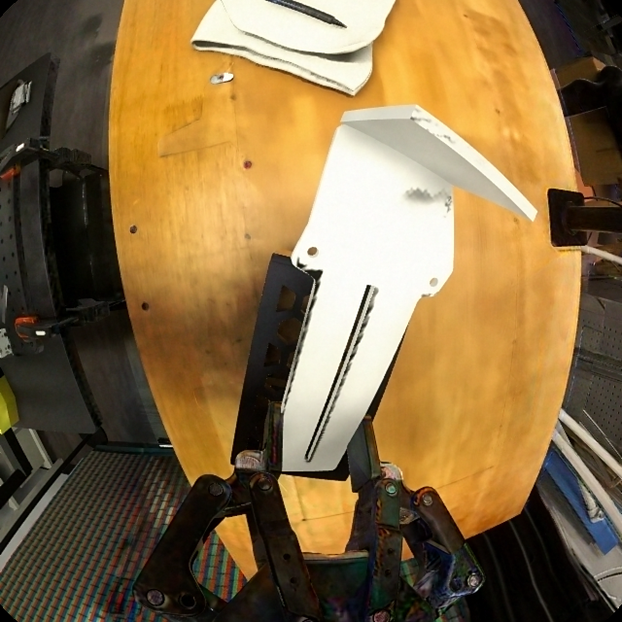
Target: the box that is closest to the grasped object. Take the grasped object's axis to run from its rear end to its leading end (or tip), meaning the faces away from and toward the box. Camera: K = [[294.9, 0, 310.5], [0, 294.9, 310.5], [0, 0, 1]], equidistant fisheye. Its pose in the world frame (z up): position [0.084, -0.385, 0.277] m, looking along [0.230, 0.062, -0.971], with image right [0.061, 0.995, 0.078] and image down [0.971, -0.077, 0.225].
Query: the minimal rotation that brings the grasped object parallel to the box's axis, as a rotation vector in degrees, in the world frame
[3, -14, 0]
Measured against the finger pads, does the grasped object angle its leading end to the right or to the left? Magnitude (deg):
Left, 4°
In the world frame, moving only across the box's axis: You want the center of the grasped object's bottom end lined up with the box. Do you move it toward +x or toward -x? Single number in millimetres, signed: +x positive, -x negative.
+34
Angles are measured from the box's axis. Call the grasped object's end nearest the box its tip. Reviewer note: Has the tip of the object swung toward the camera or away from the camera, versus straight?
The tip has swung 14° toward the camera.
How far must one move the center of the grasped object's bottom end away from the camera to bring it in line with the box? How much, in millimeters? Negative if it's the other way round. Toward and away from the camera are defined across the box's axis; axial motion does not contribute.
+31
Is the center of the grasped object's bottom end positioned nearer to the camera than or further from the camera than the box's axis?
Nearer
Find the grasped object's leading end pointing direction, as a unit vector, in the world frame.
[-0.24, -0.05, -0.97]
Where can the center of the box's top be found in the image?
x=315, y=392
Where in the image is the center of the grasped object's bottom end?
x=338, y=351
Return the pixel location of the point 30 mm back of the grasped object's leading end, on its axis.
x=356, y=401
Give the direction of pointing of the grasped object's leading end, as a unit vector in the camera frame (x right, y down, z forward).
[-0.14, -0.45, 0.88]
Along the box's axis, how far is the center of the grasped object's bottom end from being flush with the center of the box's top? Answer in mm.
28 mm
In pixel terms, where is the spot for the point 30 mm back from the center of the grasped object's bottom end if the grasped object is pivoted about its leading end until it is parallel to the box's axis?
x=352, y=384
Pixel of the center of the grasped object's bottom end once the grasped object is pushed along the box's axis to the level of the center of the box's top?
x=329, y=332
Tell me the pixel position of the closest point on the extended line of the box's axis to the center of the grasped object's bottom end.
x=321, y=420
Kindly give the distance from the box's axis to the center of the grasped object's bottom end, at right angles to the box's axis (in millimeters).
35 mm
